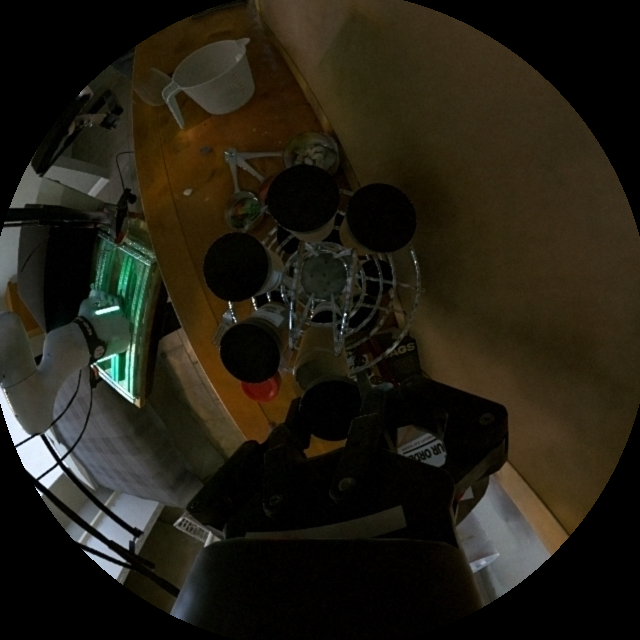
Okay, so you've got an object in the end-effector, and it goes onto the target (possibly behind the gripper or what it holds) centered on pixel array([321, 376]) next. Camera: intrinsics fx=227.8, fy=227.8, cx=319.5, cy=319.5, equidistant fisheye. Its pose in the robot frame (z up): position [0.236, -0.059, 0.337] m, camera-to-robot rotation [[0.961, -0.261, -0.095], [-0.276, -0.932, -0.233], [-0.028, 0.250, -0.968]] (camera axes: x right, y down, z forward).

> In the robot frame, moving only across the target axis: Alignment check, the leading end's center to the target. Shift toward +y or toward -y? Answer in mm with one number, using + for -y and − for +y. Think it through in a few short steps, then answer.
Move to the right ≈ -9.2 mm, along [0.97, -0.26, 0.00]
Move further from the camera ≈ -10.7 mm, along [-0.26, -0.97, 0.00]
y: -9.2 × -0.26 + -10.7 × -0.97 = 12.8 mm
Final answer: -12.8
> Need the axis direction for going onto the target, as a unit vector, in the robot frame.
[0.00, 0.00, -1.00]
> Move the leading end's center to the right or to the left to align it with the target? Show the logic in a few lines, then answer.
Leading end at x=334, y=405, target at x=321, y=376
Gap along the axis ≈ 22.4 mm
Pushed straight on, it lands at x=333, y=388
Its miss has a component of 12.2 px to the right
Scale that way ≈ 1.33 px/mm
Offset = 12.2 / 1.33 = 9.2 mm
Final answer: left
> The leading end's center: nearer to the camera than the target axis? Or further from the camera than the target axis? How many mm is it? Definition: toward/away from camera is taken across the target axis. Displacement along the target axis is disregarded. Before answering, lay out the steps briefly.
Leading end at x=334, y=405, target at x=321, y=376
Gap along the axis ≈ 22.4 mm
Pushed straight on, it lands at x=333, y=388
Its miss has a component of 12.1 px further from the camera
Scale that way ≈ 1.13 px/mm
Offset = 12.1 / 1.13 = 10.7 mm
Final answer: 10.7 mm further
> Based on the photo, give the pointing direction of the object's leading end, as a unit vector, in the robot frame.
[-0.01, -0.17, -0.99]
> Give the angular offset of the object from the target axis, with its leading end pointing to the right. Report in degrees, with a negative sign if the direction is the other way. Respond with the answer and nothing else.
+2
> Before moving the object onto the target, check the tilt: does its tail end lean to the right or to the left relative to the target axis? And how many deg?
2° left
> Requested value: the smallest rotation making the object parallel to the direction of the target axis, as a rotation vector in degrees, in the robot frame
[10, -1, 0]
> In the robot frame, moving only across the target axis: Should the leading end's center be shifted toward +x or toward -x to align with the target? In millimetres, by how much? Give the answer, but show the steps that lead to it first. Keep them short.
Move to the right ≈ -9.2 mm, along [0.97, -0.26, 0.00]
Move further from the camera ≈ -10.7 mm, along [-0.26, -0.97, 0.00]
x: -9.2 × 0.97 + -10.7 × -0.26 = -6.1 mm
Final answer: 6.1 mm -x
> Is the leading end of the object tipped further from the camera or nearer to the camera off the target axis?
further
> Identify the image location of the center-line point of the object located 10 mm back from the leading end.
x=334, y=411
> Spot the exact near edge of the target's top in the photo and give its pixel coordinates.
x=320, y=353
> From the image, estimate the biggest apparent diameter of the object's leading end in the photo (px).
66
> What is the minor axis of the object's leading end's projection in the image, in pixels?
58
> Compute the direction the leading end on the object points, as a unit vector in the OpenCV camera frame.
[0.06, -0.08, 0.99]
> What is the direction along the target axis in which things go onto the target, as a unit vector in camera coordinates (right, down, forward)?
[0.03, -0.25, 0.97]
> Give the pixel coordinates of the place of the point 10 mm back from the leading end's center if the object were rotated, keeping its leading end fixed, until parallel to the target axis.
x=334, y=414
